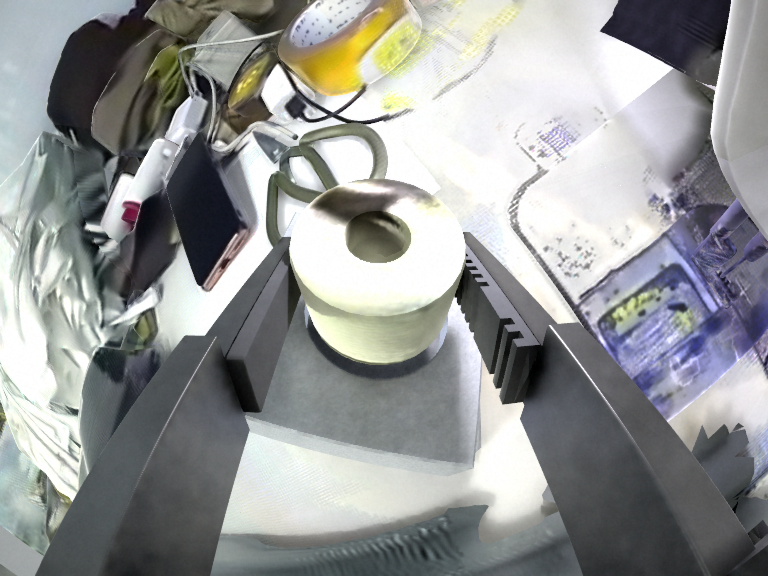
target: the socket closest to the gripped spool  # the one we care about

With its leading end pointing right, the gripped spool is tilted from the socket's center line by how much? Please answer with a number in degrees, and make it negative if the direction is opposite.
+5

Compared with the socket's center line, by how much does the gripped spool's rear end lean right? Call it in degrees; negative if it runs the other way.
-5

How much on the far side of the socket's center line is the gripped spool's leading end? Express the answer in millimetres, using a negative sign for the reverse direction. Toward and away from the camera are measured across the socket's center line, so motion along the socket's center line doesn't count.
0

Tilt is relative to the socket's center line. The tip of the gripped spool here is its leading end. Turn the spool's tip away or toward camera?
toward

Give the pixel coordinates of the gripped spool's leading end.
(378,299)

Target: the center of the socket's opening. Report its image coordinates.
(377,309)

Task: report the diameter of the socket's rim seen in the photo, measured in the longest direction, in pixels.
144 px

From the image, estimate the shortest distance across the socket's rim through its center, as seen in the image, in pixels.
124 px

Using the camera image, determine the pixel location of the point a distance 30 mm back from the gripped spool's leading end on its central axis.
(378,235)

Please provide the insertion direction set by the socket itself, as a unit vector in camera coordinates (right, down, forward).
[-0.11, 0.57, 0.81]

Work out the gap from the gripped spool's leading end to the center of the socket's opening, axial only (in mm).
5 mm

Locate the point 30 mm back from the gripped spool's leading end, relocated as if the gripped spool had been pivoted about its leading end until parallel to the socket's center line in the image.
(390,229)

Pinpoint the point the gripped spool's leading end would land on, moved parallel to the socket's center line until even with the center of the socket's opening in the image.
(376,309)

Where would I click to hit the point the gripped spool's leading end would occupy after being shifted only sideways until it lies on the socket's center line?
(379,300)
